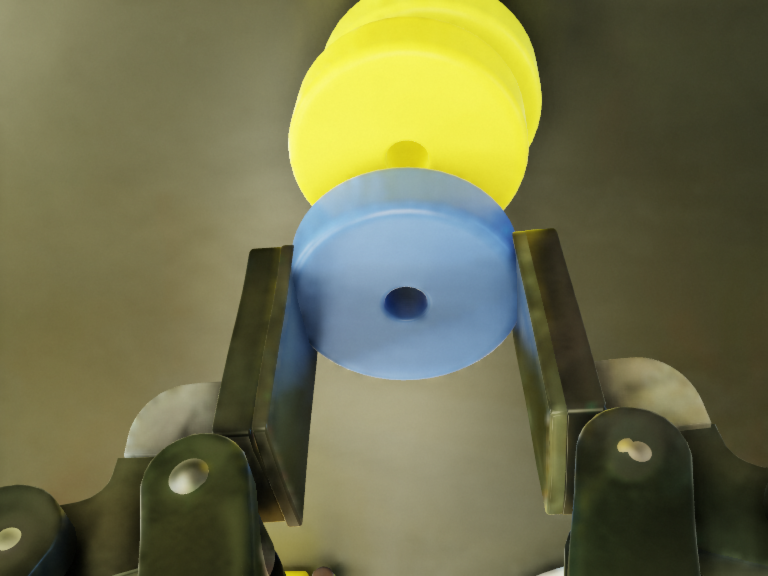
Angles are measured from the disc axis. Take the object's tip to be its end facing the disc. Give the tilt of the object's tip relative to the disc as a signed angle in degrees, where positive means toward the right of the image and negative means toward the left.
-3°

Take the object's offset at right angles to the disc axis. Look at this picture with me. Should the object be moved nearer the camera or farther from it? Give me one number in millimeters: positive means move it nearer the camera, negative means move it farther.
+16.7 mm

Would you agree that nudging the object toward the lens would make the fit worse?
No
